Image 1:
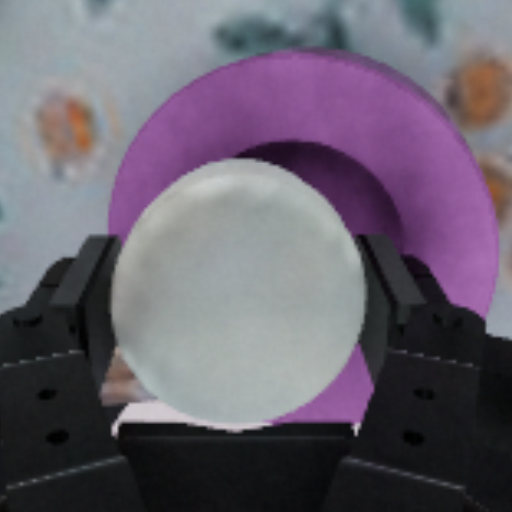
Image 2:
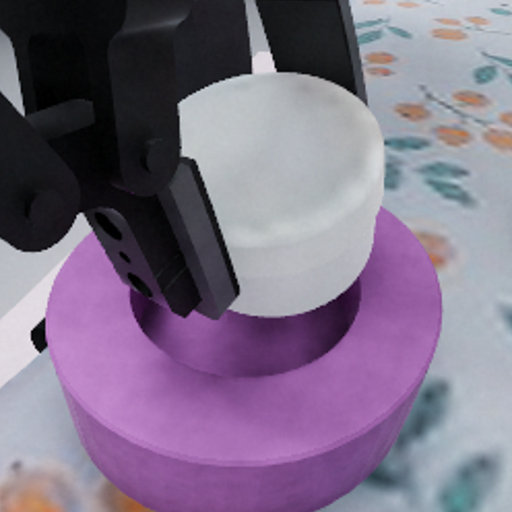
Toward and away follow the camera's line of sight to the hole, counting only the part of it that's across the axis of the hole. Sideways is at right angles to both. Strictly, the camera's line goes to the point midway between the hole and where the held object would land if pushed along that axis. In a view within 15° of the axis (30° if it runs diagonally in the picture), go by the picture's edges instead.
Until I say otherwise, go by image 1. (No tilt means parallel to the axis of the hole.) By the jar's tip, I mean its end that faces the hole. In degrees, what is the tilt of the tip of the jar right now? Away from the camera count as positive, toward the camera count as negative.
+6°
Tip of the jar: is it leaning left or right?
Left.
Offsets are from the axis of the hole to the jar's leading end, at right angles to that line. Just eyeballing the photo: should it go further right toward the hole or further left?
It should go further right.
